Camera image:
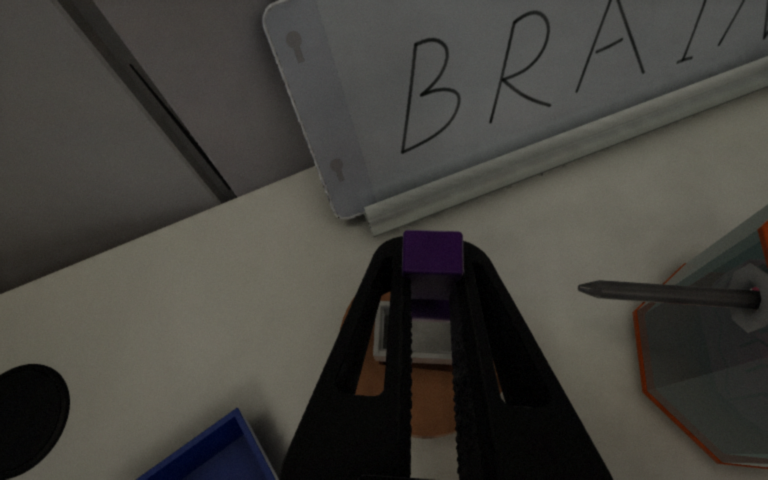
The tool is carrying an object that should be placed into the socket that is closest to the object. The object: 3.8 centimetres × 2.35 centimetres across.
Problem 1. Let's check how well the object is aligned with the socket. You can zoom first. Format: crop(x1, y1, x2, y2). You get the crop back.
crop(280, 130, 540, 390)
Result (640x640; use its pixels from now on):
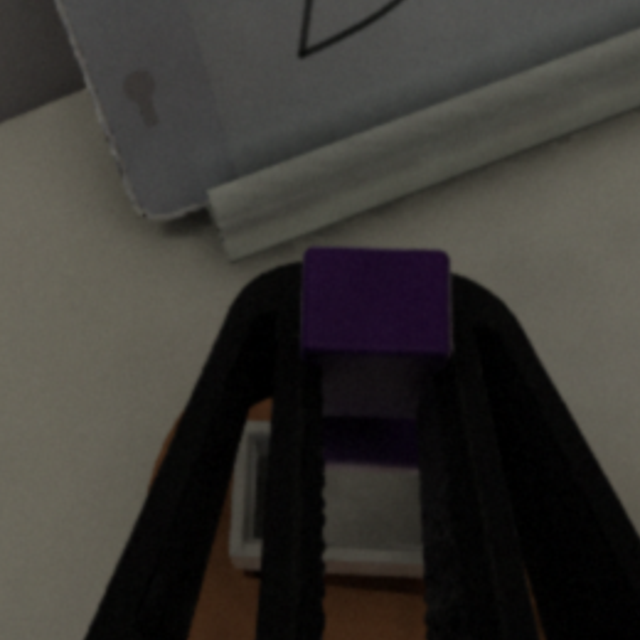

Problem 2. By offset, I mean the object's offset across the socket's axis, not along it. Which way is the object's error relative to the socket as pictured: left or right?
Left

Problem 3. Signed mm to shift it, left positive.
-1.9 mm

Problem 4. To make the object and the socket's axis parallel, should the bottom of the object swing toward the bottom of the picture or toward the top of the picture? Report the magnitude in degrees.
Down, 2.7°

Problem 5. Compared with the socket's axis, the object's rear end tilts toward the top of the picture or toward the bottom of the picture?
Down

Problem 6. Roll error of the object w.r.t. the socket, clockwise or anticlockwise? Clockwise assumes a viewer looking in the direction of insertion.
Anticlockwise

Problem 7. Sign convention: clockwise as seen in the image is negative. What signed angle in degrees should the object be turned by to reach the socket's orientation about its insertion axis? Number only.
-3.6

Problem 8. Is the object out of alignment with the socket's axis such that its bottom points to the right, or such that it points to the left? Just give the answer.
Left

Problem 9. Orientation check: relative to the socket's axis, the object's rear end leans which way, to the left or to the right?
Right

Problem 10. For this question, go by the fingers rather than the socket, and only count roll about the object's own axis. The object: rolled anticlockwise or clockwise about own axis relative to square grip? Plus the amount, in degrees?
Anticlockwise, 0.6°

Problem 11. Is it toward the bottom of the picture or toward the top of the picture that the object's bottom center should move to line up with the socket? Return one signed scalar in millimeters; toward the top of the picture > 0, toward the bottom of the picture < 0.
-0.7
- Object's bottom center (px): [343, 508]
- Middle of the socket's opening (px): [354, 520]
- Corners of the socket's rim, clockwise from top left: [257, 447], [462, 466], [457, 599], [242, 576]
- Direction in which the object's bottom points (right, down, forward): [0.04, 0.38, 0.92]
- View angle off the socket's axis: 12.5°

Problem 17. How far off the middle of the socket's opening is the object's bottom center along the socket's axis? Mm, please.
Unclear from nearly end-on: about 0 to 14 mm. A side view would help.
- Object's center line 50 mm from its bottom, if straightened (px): [340, 425]
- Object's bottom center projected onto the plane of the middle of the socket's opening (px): [343, 517]
